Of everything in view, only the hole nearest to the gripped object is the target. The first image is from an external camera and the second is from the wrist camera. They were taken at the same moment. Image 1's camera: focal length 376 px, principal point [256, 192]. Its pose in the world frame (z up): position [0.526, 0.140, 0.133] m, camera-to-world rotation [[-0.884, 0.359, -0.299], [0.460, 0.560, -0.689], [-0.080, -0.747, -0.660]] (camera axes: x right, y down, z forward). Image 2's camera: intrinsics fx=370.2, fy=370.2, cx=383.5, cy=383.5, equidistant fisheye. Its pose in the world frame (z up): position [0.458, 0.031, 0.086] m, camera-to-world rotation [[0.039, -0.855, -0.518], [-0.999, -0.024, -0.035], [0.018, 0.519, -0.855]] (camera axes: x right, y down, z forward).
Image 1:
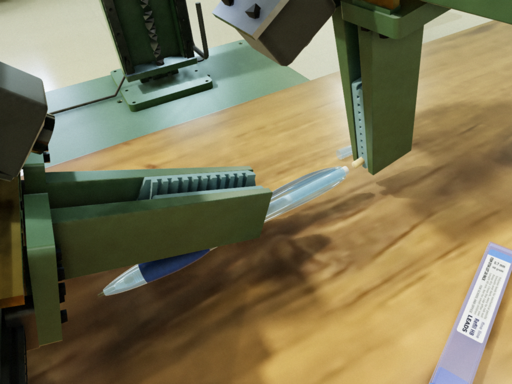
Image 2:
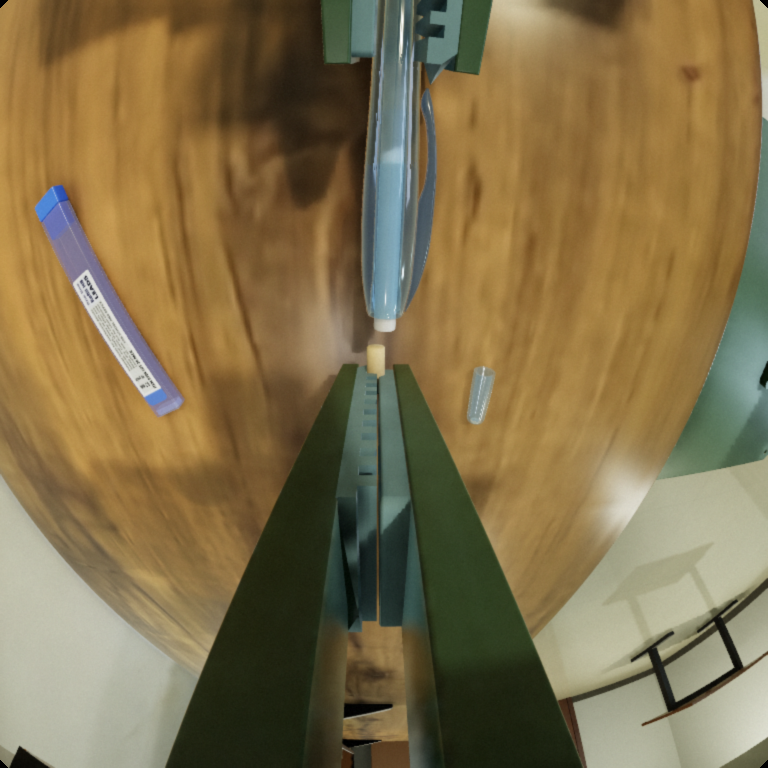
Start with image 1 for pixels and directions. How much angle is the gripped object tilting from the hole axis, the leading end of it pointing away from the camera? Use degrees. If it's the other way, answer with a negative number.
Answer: 4
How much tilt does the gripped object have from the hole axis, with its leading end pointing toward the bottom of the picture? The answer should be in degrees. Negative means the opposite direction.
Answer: 5
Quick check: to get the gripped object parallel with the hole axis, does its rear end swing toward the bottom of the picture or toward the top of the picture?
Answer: Down
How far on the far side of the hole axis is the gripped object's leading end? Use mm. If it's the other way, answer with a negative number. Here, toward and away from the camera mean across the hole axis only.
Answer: -2.7
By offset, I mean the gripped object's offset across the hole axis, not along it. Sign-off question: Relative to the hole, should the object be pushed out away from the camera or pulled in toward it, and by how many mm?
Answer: Out away from the camera, 2.7 mm
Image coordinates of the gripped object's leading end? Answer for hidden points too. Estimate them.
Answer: [353, 165]
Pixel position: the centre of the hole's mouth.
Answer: [346, 169]
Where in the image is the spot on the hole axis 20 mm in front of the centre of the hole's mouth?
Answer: [379, 153]
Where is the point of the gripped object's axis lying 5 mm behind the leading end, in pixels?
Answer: [362, 160]
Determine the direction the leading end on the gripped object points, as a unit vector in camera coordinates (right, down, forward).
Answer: [-0.84, 0.51, -0.18]
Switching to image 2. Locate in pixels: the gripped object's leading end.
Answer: [375, 346]
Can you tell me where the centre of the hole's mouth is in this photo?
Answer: [384, 328]
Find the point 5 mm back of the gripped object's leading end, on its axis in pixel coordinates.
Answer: [375, 370]
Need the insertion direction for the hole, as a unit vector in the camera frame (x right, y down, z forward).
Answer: [0.04, -0.90, -0.43]
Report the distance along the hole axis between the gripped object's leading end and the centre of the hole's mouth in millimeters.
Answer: 2.9 mm
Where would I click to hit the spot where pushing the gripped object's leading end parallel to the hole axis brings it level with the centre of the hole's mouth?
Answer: [376, 331]
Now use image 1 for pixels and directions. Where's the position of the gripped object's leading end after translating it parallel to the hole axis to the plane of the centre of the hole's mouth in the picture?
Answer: [348, 168]
